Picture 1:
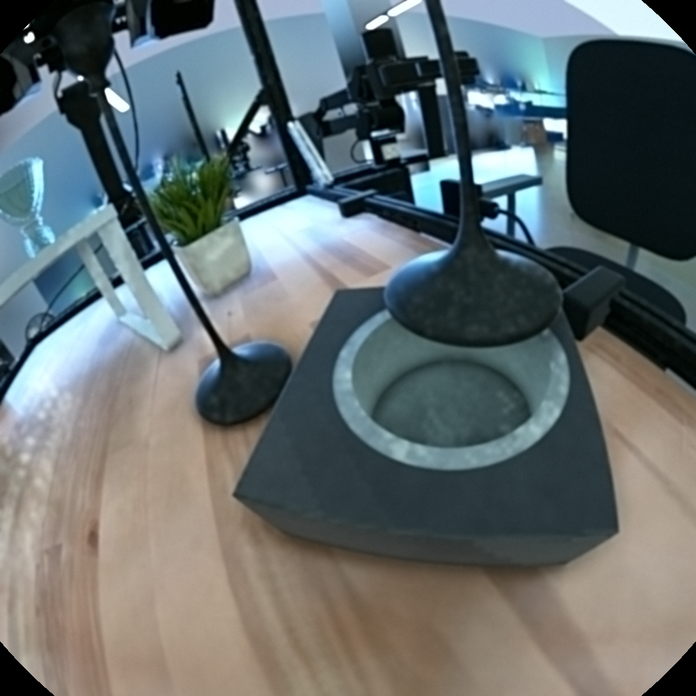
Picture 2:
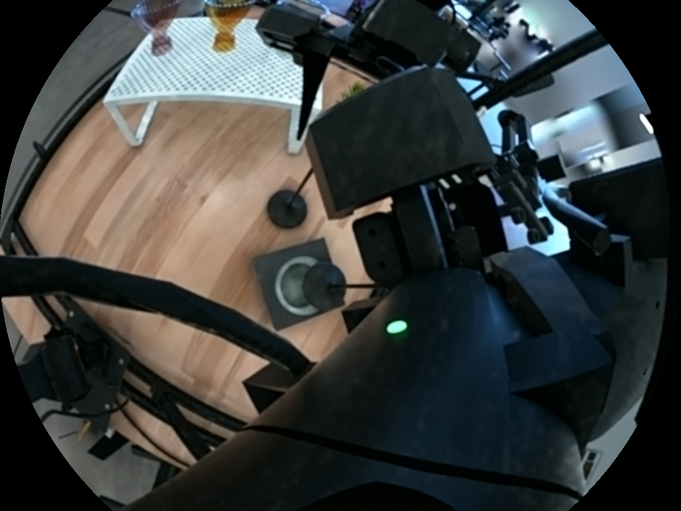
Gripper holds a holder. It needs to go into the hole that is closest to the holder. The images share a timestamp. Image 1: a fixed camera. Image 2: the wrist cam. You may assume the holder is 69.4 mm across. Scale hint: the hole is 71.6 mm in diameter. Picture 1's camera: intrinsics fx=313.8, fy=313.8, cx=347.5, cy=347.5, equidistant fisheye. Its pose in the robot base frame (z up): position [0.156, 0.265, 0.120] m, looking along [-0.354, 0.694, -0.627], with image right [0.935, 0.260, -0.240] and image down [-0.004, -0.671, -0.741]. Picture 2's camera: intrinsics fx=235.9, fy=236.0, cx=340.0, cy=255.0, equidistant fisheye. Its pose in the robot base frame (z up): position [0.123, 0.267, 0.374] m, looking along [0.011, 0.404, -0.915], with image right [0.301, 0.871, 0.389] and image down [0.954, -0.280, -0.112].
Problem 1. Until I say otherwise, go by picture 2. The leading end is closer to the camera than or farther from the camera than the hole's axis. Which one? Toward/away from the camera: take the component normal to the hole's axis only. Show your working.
Picture 2: leading end at (324, 286), hole at (304, 285)
Picture 1: leading end at (473, 293), hole at (450, 358)
Let g be the gap along the axis, d the offset away from picture 2's camera, and s the offset downward in picture 2
s ≈ -0.4 mm
In picture 2 it looks 28.4 mm out along the axis: 0.25 g + 0.97 d = 28.4
In picture 1 it looks 24.7 mm out along the axis: 0.72 g + 0.64 d - 0.27 s = 24.7
Solving: g = 10.5 mm, d = 26.6 mm
Final answer: Farther

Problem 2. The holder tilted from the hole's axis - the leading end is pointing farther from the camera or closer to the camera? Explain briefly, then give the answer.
Leading end at (324, 286)
50 mm back along its center line: (339, 286)
If it were straight, that would be at (337, 286)
The difference has a component of 2.1 px farther from the camera
At about 0.75 px/mm, that's 2.1 / 0.75 = 2.8 mm
Its rear end leans asin(2.8 / 50) = 3° that way, so its leading end points closer to the camera
Final answer: Closer

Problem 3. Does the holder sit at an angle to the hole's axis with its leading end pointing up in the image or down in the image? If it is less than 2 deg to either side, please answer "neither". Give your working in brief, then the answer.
Leading end at (324, 286)
50 mm back along its center line: (339, 286)
If it were straight, that would be at (337, 286)
The difference has a component of 0.3 px up in the image
At about 0.81 px/mm, that's 0.3 / 0.81 = 0.4 mm
Its rear end leans asin(0.4 / 50) = 0° that way
Final answer: neither
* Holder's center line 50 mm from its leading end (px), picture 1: (465, 161)
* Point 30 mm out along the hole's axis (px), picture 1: (446, 283)
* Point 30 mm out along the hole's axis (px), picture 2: (310, 285)
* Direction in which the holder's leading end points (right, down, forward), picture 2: [-0.44, 0.11, 0.89]
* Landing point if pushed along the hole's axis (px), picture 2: (322, 286)
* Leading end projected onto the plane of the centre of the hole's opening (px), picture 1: (473, 315)

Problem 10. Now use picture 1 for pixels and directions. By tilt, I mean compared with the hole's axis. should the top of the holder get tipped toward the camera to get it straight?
yes

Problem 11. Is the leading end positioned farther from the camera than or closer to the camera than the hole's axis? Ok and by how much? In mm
Farther, 25.1 mm

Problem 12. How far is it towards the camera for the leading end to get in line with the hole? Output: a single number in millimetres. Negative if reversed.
25.1
